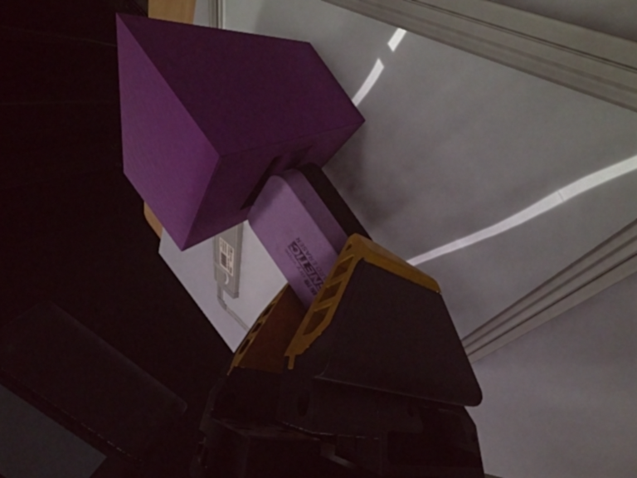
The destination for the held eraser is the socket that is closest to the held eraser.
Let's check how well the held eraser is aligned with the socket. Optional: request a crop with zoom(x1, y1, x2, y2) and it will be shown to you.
zoom(170, 110, 400, 340)
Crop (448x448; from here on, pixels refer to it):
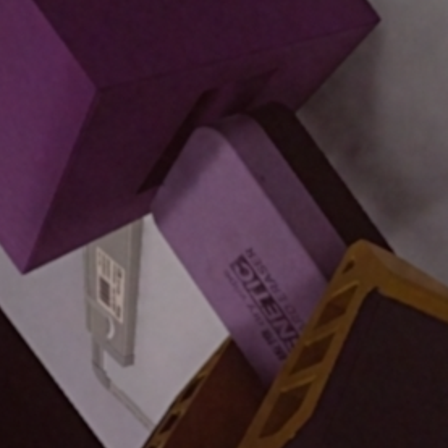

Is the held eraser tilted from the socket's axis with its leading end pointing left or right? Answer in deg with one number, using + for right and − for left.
+0.5

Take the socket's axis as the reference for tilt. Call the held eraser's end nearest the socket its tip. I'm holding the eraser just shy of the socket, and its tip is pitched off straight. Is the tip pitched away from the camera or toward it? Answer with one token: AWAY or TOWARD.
AWAY

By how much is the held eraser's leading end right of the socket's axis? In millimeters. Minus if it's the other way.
-2

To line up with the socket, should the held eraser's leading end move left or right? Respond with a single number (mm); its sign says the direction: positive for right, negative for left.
+2

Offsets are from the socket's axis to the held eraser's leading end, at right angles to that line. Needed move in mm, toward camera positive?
3 mm

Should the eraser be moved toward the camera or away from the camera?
toward the camera
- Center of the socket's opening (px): (201, 136)
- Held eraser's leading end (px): (204, 151)
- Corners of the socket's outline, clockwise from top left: (203, 90), (279, 67), (200, 166), (134, 196)
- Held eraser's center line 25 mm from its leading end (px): (253, 220)
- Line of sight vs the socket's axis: 73.8°
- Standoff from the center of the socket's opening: 3 mm
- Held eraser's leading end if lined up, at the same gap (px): (208, 145)
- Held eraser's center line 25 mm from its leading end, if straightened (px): (254, 220)
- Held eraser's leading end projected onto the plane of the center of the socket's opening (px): (198, 141)
